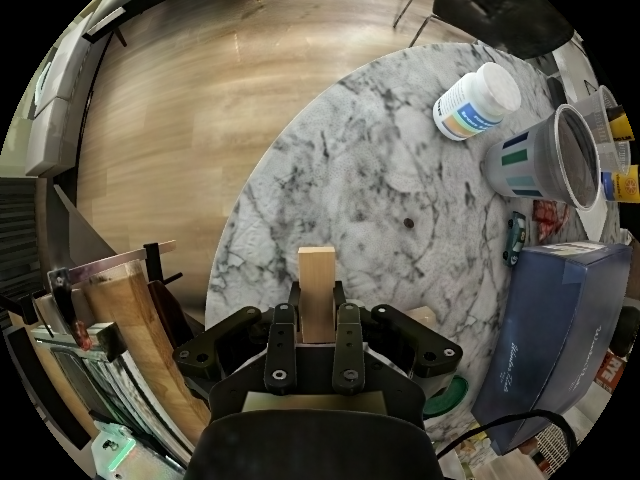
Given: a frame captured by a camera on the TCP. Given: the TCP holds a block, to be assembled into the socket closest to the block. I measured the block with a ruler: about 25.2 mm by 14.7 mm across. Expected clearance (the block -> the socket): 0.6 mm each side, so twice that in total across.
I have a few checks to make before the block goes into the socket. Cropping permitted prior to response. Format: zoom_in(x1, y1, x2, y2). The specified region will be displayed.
zoom_in(240, 220, 430, 410)
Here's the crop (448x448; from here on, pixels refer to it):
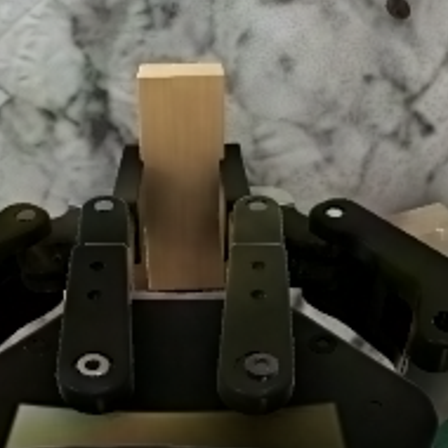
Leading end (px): (186, 277)
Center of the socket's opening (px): (184, 305)
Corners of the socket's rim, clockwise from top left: (147, 290), (222, 293), (224, 319), (143, 316)
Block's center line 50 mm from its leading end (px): (182, 148)
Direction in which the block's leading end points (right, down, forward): [0.02, 0.98, 0.21]
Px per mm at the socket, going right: 3.0
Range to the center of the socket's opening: 18.8 cm
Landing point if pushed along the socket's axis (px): (185, 290)
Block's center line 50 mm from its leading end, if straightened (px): (191, 143)
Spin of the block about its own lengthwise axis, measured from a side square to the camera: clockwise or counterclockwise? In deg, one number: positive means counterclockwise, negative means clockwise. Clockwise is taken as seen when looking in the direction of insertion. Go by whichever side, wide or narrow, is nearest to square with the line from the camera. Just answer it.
0
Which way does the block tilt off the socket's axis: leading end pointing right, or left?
Right
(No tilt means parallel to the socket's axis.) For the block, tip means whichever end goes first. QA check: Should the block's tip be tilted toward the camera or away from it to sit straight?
The tip should be tilted 5° toward the camera.
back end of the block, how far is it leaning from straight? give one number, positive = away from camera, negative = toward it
-5°
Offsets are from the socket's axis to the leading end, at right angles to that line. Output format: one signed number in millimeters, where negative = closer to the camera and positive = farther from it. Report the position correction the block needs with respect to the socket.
-9.2
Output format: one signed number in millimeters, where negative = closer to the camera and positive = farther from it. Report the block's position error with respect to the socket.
9.2
